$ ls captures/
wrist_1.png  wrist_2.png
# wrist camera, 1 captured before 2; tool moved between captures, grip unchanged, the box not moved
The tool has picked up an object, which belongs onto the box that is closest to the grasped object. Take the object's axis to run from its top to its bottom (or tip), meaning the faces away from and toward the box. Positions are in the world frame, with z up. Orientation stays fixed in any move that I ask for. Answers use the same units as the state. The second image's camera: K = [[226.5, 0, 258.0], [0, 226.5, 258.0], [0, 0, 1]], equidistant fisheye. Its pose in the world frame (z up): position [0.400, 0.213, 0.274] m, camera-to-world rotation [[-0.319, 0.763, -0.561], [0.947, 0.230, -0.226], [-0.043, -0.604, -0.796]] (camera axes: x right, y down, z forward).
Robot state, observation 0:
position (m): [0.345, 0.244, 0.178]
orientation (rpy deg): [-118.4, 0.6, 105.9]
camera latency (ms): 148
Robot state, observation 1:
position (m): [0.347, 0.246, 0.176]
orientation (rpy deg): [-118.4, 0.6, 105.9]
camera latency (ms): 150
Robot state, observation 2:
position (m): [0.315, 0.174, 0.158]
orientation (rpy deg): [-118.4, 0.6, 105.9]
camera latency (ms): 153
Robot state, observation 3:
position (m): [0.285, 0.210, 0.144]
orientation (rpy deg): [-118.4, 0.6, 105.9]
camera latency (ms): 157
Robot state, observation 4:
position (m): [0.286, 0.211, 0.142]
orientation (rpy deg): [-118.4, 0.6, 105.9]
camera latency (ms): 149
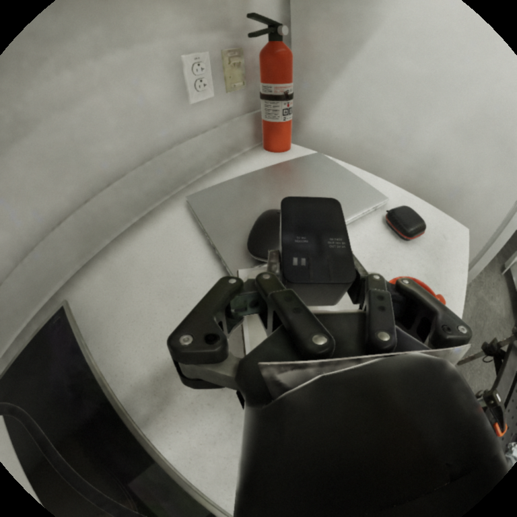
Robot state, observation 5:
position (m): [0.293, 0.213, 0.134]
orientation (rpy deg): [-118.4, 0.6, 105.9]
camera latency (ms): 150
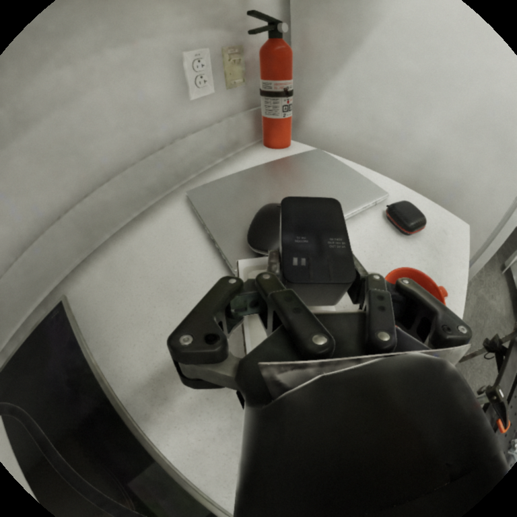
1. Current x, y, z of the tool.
[0.293, 0.213, 0.134]

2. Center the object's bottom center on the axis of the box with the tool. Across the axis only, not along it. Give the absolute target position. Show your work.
Now at [0.293, 0.213, 0.134]
Move by [0.034, -0.005, 0.000]
x: 0.293 + 0.034 = 0.327
y: 0.213 - 0.005 = 0.208
z: 0.134 + 0.000 = 0.134
So: [0.327, 0.208, 0.134]

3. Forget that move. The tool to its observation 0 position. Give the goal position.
[0.345, 0.244, 0.178]
